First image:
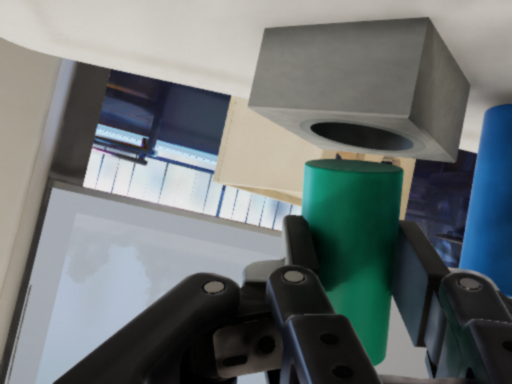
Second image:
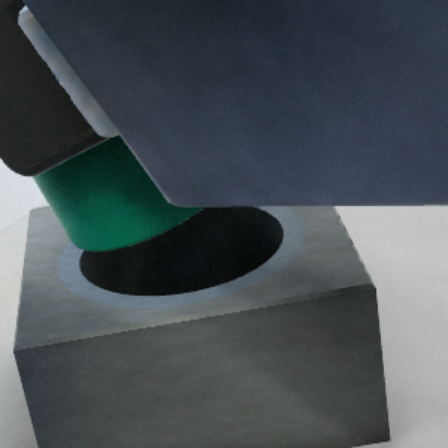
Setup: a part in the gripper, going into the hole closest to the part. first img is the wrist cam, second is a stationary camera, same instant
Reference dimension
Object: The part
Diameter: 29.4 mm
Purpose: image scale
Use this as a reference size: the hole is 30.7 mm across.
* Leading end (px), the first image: (353, 165)
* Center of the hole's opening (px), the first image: (361, 137)
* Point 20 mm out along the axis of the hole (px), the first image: (347, 203)
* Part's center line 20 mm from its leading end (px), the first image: (348, 229)
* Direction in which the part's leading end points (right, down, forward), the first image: [0.05, -0.98, -0.18]
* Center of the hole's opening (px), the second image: (180, 245)
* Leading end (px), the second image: (158, 193)
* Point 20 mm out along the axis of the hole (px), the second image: (158, 119)
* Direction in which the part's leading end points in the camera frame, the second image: [0.47, 0.79, 0.39]
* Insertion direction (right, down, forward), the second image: [0.18, 0.88, 0.43]
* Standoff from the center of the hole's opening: 8.3 mm
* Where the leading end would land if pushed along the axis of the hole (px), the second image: (167, 243)
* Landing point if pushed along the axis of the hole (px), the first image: (358, 138)
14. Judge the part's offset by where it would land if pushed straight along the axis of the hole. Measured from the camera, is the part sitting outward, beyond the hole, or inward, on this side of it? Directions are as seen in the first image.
Outward
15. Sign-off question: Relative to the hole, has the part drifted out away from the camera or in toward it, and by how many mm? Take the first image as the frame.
Out away from the camera, 2.2 mm
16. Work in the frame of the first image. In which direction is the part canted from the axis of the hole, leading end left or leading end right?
Left
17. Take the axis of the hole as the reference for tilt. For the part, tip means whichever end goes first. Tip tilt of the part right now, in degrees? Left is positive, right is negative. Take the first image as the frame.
+7°
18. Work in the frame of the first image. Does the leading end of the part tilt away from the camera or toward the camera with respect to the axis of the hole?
Toward
